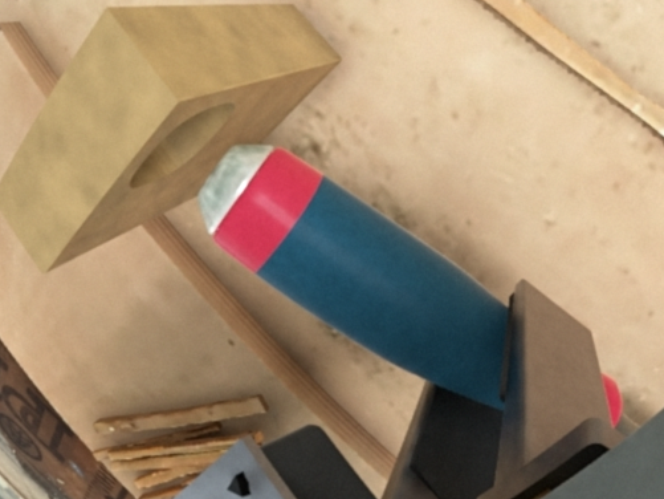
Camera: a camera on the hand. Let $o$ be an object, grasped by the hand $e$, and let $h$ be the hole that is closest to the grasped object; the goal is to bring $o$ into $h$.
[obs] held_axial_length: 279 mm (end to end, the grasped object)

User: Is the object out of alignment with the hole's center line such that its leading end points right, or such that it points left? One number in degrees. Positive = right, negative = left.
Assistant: -14

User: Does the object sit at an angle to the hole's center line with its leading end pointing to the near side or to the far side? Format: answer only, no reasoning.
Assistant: near side

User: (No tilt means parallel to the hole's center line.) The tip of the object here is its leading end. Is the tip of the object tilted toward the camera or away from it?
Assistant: toward

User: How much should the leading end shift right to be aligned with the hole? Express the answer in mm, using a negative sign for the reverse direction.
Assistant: -2.6

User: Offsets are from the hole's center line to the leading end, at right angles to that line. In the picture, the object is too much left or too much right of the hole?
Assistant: Too much right

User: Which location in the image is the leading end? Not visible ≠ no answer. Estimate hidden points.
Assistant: (214, 169)

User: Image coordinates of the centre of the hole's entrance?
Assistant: (182, 145)

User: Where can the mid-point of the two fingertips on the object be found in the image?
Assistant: (509, 352)

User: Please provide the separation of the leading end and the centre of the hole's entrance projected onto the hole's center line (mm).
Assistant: 10.7 mm

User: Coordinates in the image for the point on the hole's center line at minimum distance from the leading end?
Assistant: (206, 175)

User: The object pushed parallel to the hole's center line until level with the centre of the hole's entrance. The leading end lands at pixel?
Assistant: (190, 140)
